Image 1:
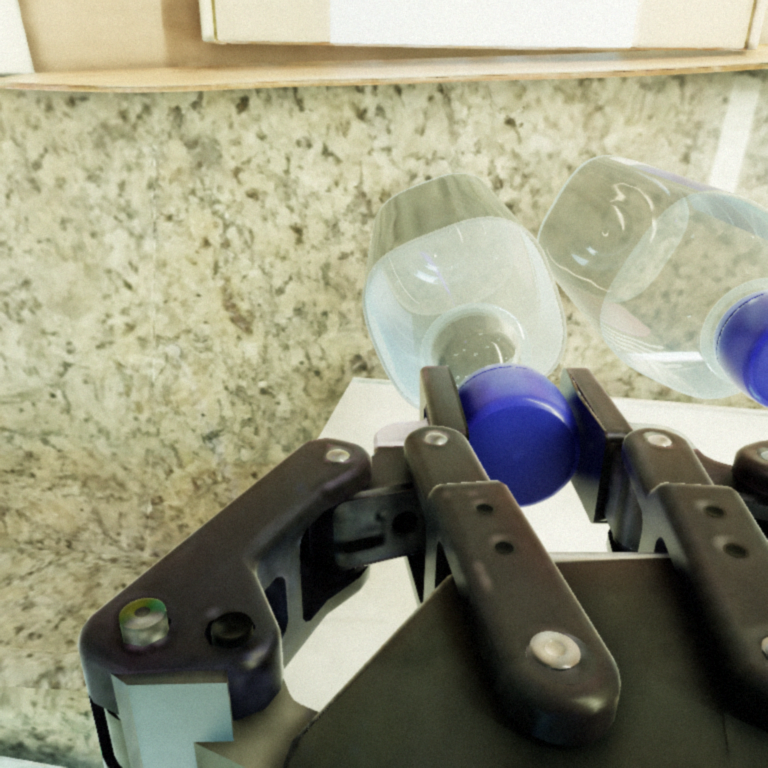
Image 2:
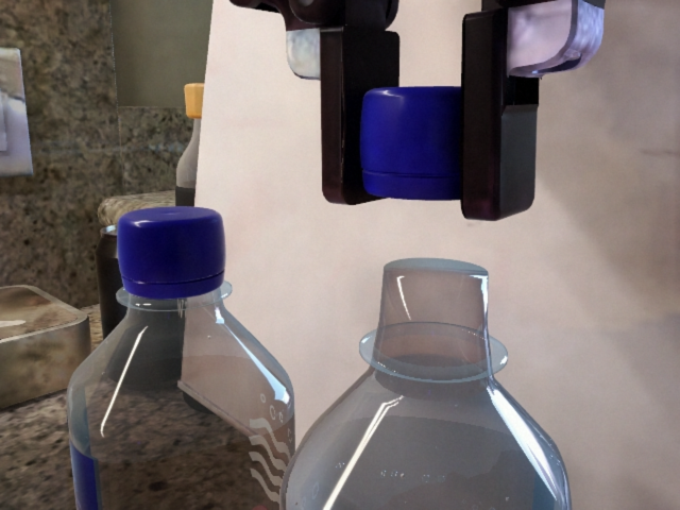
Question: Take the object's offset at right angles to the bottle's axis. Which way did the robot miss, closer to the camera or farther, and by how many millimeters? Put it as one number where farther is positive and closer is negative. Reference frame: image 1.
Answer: +2.3 mm
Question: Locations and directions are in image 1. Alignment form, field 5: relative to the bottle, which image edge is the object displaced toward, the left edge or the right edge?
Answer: Right edge
